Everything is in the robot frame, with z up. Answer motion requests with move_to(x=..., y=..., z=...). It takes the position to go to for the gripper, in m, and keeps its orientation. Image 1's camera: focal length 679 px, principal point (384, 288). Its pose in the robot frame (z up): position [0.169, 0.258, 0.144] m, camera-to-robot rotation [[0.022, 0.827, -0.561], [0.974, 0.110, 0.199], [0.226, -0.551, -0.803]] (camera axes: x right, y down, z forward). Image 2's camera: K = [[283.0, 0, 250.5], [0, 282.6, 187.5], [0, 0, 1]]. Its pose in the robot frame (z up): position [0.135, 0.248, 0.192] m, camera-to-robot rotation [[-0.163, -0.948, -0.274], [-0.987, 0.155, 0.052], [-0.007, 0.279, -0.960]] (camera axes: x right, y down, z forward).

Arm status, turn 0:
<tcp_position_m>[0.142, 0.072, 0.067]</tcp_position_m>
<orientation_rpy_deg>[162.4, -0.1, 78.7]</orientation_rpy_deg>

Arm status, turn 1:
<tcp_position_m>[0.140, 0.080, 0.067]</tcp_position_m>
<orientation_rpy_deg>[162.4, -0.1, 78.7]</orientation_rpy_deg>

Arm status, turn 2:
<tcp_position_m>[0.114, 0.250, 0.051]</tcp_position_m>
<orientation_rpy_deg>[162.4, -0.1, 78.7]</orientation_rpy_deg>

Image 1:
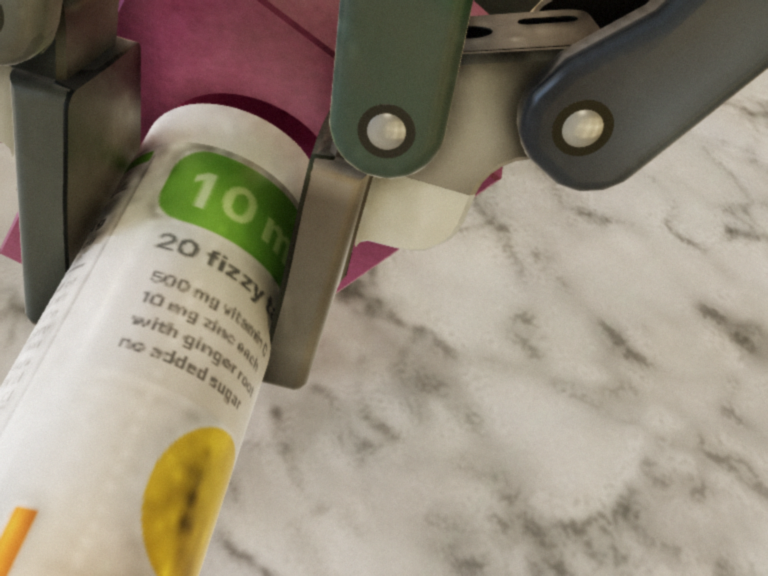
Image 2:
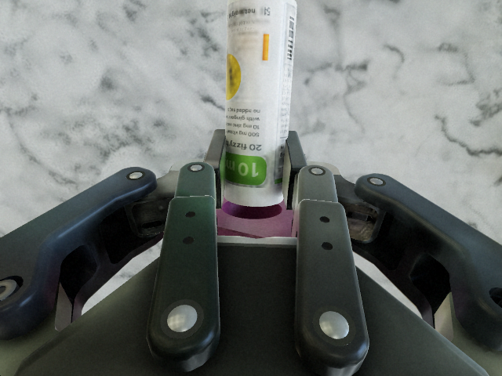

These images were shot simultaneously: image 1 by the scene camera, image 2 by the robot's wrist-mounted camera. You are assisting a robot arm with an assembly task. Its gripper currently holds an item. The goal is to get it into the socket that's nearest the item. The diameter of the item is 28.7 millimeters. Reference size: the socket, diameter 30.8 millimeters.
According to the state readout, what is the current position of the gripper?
[0.114, 0.250, 0.051]
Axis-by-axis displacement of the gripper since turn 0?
[-0.028, 0.178, -0.016]
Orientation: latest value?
[162.4, -0.1, 78.7]
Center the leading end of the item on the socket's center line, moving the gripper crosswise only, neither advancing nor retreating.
move_to(x=0.114, y=0.251, z=0.046)
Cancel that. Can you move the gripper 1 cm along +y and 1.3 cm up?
move_to(x=0.114, y=0.260, z=0.064)
